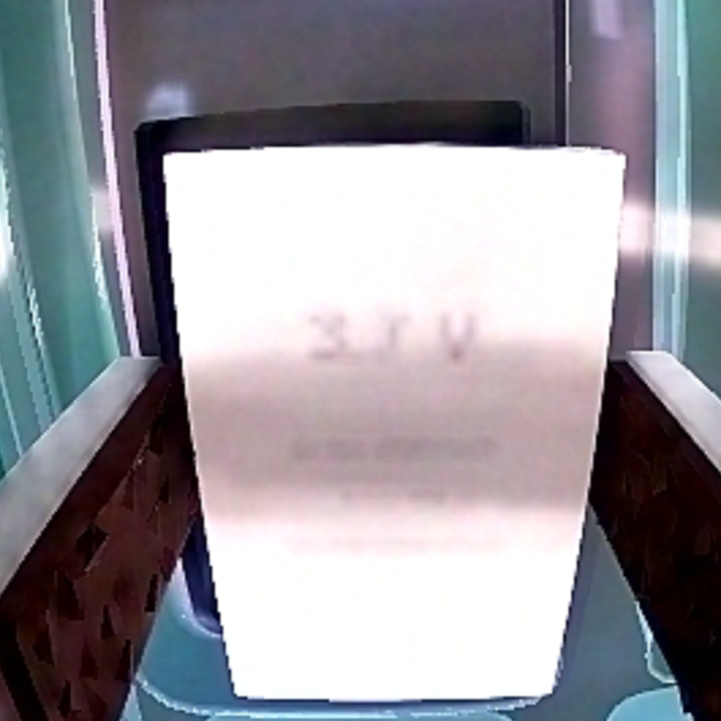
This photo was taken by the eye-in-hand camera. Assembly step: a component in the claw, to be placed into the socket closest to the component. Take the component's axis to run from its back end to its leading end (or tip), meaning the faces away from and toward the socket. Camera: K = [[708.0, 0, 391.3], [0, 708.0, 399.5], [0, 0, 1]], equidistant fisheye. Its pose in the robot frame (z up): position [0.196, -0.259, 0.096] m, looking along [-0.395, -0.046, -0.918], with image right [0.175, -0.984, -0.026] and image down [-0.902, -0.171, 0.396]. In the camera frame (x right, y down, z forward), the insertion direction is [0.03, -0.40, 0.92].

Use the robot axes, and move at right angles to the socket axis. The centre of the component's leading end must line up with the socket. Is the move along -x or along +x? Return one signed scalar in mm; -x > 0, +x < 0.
-1.8

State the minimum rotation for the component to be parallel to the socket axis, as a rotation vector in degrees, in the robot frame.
[-2, 1, 0]

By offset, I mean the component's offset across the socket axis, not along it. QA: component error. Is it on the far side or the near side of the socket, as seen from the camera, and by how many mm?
Far side, 2.1 mm

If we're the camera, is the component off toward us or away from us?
away from us
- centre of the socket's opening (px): (342, 402)

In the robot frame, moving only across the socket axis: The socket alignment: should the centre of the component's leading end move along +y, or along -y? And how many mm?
+y, 6.7 mm
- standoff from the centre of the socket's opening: 8.7 mm

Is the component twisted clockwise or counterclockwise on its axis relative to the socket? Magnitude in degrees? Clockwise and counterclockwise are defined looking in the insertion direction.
clockwise, 2 degrees

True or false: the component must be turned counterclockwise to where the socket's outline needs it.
True
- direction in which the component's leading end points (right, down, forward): [-0.01, -0.41, 0.91]
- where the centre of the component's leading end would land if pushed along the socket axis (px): (395, 426)

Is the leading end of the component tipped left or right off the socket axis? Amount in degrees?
left, 2 degrees

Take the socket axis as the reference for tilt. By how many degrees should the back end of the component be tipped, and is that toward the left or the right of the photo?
2°, toward the left.
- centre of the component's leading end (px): (394, 460)

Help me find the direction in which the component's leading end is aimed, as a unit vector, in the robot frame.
[0.01, 0.04, -1.00]

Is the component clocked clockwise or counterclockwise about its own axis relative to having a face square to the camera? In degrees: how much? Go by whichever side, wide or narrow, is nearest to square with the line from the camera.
clockwise, 1 degree
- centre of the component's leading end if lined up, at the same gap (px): (335, 435)

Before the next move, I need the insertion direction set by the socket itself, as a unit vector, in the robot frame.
[0.00, 0.00, -1.00]
